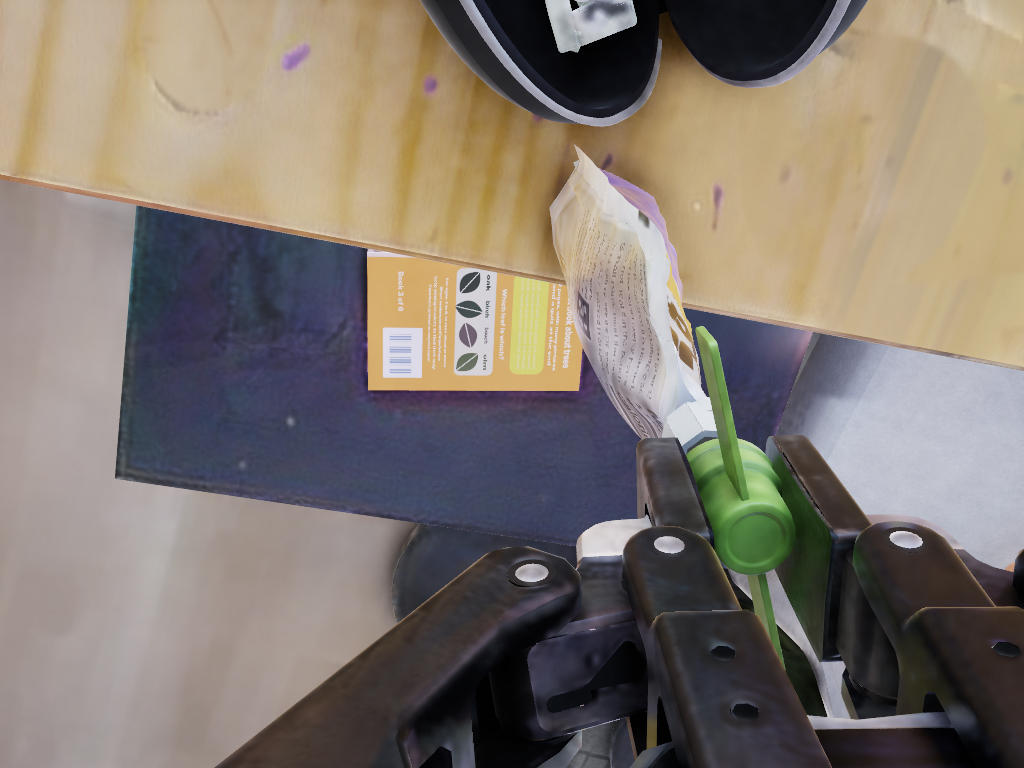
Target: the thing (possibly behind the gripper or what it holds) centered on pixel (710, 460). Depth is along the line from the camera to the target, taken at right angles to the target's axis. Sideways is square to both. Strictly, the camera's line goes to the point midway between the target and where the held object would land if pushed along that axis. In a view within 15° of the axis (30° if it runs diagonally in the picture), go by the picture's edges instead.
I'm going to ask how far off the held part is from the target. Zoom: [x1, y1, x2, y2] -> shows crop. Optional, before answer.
[640, 380, 830, 570]
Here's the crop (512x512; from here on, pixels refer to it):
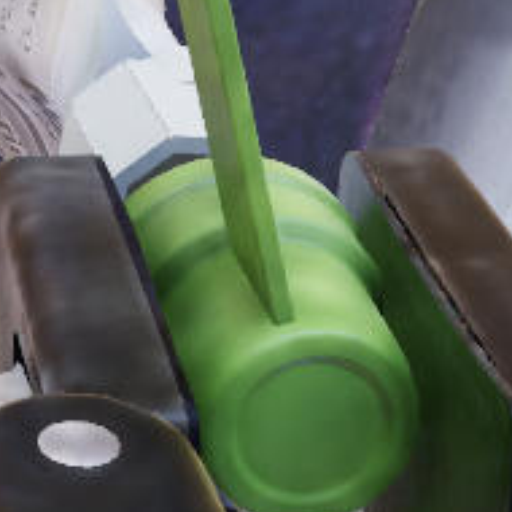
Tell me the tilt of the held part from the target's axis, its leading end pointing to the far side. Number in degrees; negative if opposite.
+4
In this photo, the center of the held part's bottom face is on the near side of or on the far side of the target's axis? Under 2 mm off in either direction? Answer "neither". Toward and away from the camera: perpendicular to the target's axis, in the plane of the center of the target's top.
neither
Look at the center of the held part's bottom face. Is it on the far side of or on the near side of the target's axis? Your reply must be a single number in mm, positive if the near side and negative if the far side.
0
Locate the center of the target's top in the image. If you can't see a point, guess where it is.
(188, 216)
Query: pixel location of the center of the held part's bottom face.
(220, 282)
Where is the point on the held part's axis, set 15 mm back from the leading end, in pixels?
(290, 392)
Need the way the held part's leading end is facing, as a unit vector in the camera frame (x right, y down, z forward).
[-0.07, -0.33, 0.94]
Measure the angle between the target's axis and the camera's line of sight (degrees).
32
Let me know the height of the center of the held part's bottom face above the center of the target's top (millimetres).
8
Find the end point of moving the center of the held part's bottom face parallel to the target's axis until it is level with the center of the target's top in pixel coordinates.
(185, 223)
